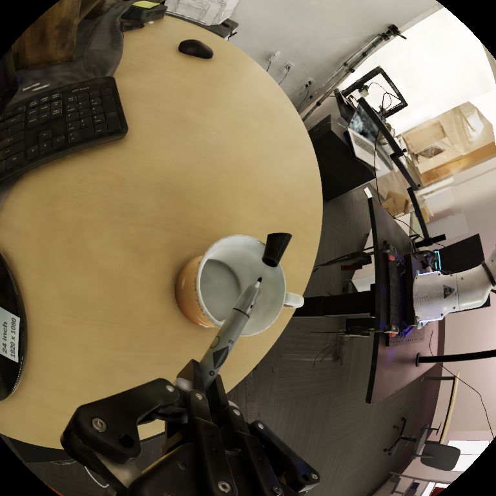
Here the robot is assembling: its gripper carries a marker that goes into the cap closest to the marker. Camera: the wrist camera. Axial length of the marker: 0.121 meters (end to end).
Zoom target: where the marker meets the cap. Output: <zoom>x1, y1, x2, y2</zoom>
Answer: <zoom>220, 230, 320, 330</zoom>
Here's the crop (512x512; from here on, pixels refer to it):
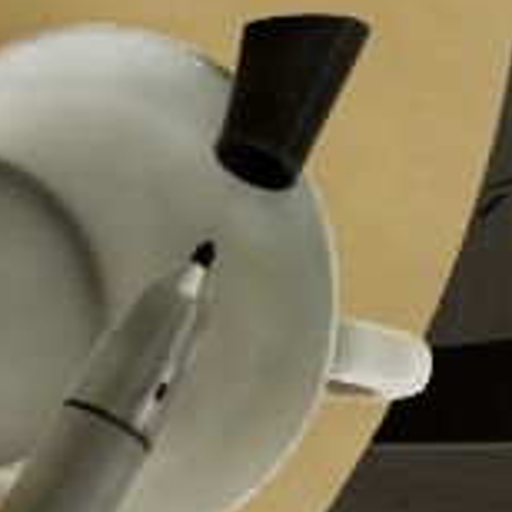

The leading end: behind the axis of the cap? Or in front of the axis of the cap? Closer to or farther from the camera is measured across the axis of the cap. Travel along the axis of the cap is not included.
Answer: In front

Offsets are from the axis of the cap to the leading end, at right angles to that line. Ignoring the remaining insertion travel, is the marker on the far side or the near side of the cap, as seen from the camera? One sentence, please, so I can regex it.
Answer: It is on the near side.

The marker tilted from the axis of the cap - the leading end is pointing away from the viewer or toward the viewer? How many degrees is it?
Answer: 2° away

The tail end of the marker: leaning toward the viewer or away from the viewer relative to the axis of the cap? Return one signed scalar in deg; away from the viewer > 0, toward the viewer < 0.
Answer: -2

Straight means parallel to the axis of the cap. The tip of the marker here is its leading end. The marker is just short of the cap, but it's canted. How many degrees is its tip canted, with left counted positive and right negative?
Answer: -2°

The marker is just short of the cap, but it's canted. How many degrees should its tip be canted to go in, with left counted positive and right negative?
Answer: +2°
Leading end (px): (214, 237)
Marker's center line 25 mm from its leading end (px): (142, 364)
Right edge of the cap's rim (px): (289, 183)
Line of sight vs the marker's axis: 64°

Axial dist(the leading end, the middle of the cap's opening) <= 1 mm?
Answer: No
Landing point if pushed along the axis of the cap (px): (262, 140)
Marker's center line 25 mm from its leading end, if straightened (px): (147, 368)
